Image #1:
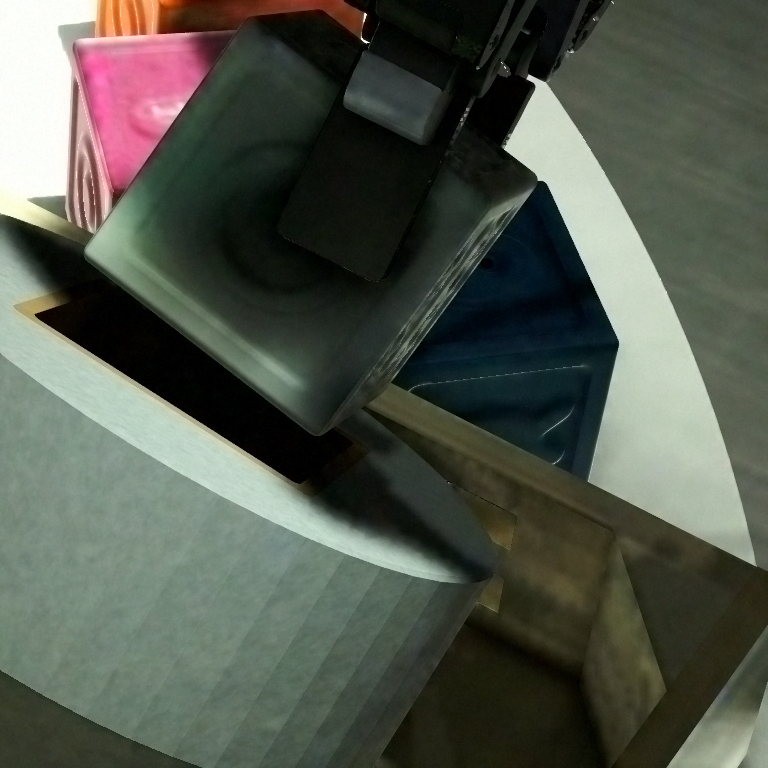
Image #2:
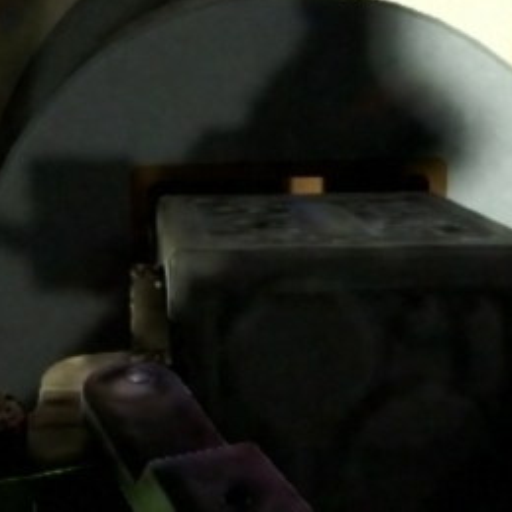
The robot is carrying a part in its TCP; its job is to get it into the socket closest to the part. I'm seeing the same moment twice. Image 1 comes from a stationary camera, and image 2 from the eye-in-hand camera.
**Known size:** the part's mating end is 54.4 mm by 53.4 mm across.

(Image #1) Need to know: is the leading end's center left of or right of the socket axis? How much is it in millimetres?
right, 1 mm
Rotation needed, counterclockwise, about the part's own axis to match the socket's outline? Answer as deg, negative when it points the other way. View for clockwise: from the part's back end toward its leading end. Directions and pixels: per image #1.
1
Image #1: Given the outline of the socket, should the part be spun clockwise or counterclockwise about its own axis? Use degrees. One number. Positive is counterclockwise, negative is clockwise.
1
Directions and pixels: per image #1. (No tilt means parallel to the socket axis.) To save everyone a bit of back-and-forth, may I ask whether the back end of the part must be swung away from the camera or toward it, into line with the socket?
Away
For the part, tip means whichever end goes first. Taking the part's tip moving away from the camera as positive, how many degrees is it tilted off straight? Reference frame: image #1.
3°
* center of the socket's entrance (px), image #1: (200, 381)
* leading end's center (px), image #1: (234, 330)
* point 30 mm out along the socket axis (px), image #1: (281, 245)
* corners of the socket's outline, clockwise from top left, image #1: (31, 314), (111, 288), (354, 442), (298, 485)
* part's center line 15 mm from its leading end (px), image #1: (280, 266)
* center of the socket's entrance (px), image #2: (287, 313)
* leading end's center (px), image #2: (296, 332)
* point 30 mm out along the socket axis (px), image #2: (308, 373)
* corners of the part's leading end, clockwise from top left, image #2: (156, 194), (437, 190), (432, 465), (159, 469)
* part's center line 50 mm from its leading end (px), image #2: (356, 431)
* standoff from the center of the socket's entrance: 12 mm
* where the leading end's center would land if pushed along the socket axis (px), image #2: (288, 310)
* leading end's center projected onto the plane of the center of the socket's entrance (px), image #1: (202, 383)
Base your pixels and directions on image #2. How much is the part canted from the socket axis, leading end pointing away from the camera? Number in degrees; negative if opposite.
4
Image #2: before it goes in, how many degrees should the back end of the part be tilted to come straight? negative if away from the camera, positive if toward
-4°
